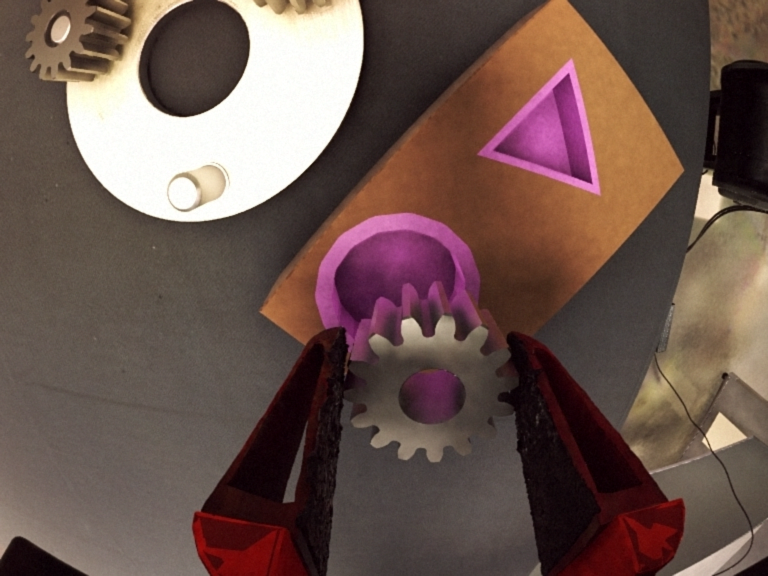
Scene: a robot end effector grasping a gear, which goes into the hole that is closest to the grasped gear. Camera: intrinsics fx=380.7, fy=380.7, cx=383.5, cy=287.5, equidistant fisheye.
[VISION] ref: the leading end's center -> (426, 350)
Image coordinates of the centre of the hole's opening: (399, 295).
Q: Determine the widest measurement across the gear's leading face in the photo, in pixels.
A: 143 px

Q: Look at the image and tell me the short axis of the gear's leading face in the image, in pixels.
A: 127 px

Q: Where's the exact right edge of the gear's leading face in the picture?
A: (497, 334)

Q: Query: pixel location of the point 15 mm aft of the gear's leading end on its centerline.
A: (429, 375)

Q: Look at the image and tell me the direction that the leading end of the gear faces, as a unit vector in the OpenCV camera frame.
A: [0.05, -0.29, 0.96]

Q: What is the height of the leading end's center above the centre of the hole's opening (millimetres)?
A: 24.4 mm

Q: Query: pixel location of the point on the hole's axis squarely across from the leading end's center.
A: (406, 330)

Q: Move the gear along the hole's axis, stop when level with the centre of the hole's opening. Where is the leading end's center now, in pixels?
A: (416, 313)

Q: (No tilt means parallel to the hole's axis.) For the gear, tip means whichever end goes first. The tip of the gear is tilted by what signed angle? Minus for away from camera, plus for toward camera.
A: -7°

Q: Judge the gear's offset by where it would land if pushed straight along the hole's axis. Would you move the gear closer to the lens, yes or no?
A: Yes

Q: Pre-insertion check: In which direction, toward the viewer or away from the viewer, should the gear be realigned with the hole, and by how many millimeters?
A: Toward the viewer, 8.1 mm

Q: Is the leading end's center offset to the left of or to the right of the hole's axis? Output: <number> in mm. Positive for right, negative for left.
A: 4.5

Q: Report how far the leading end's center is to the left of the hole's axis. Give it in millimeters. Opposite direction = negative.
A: -4.5

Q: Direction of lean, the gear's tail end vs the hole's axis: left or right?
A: Left

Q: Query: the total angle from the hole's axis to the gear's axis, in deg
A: 8 degrees
